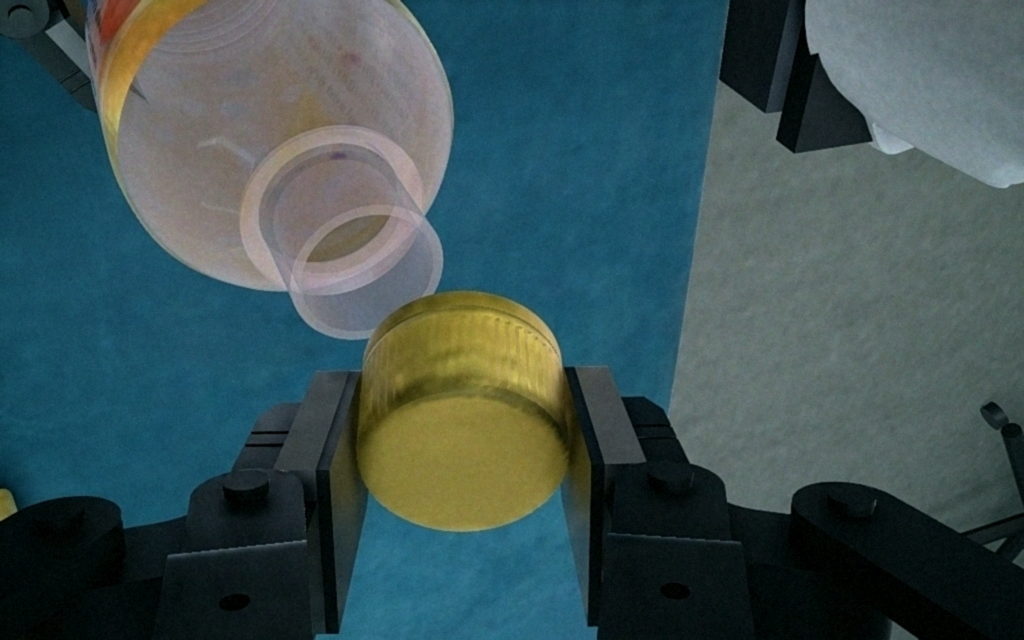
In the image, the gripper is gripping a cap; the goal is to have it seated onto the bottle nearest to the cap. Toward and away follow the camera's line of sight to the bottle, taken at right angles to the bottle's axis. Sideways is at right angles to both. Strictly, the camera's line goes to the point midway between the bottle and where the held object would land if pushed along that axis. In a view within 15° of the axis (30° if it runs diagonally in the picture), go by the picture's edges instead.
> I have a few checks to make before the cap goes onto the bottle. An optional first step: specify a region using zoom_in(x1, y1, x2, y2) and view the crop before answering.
zoom_in(230, 120, 680, 570)
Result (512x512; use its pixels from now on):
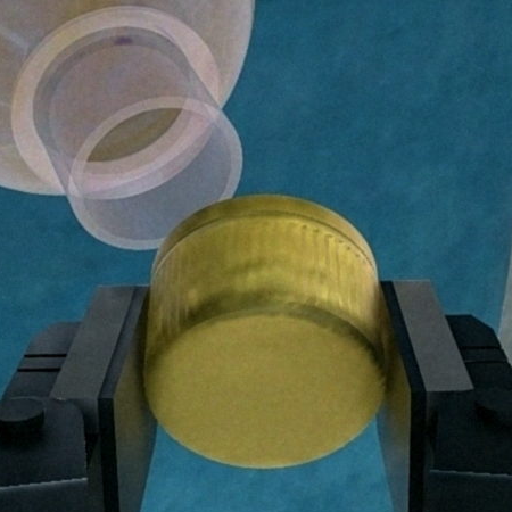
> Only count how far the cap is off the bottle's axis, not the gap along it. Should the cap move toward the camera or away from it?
toward
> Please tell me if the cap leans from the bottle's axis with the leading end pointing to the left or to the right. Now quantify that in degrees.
19 deg right
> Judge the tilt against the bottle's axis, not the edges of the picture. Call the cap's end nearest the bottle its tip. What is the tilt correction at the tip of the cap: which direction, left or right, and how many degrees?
Left, 19°
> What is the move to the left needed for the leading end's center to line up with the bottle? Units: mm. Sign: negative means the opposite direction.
5.3
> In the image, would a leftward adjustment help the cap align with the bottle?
Yes
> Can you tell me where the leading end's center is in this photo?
(264, 284)
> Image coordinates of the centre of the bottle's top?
(158, 176)
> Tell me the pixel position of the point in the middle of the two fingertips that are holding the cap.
(265, 370)
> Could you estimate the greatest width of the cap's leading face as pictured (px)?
226
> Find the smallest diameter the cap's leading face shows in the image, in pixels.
170
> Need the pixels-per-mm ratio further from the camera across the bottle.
5.8
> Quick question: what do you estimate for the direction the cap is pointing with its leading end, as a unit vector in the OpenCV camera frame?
[-0.04, -0.62, 0.78]
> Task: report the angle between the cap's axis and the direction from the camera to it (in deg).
41
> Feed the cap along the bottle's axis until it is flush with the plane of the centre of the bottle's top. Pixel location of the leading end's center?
(220, 210)
